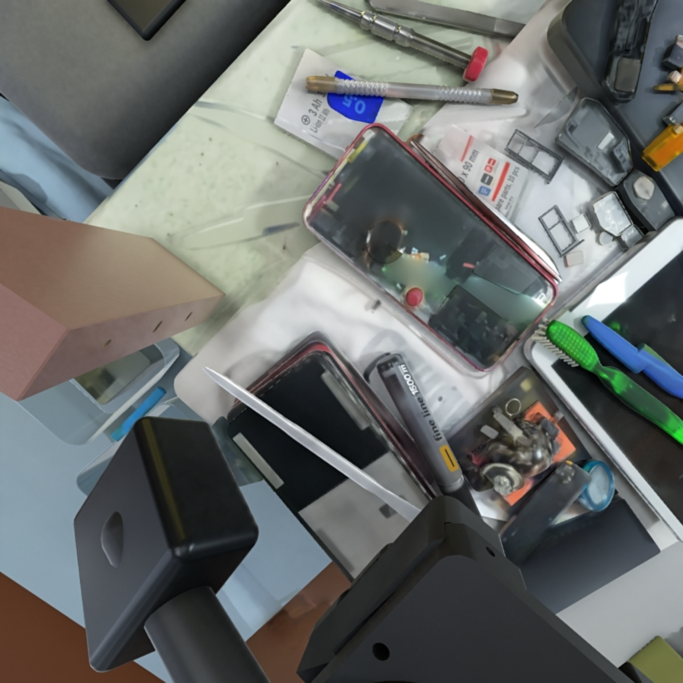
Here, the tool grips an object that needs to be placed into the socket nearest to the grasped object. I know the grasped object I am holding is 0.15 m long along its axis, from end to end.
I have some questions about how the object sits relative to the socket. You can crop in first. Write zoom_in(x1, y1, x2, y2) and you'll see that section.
zoom_in(110, 280, 270, 440)
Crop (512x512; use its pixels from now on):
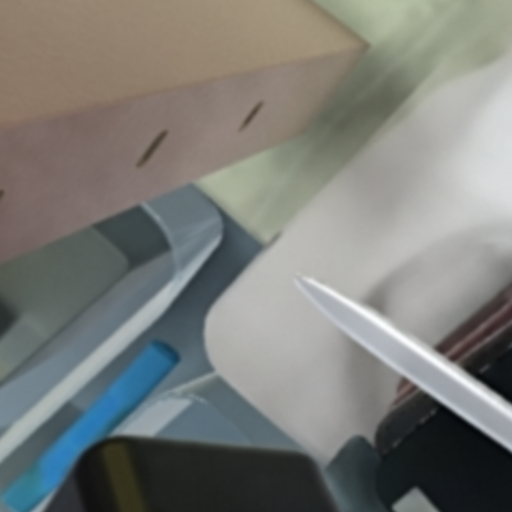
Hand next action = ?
Swing the object's rear end 4.1° away from the viewer, pivoting on its leading end. Move the object 2.8 mm toward the top of the picture. Then push it straight in.
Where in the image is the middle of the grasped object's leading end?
(295, 276)
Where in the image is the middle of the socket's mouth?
(151, 149)
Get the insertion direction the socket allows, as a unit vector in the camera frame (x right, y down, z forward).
[-0.77, -0.61, -0.17]
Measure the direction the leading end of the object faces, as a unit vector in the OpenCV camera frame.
[-0.80, -0.59, -0.10]
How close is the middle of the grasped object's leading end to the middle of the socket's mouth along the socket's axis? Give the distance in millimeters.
26.2 mm
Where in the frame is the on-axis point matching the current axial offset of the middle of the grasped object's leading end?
(307, 260)
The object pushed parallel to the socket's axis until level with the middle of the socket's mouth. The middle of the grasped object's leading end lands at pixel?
(138, 164)
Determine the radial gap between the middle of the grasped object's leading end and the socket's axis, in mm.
2.8 mm
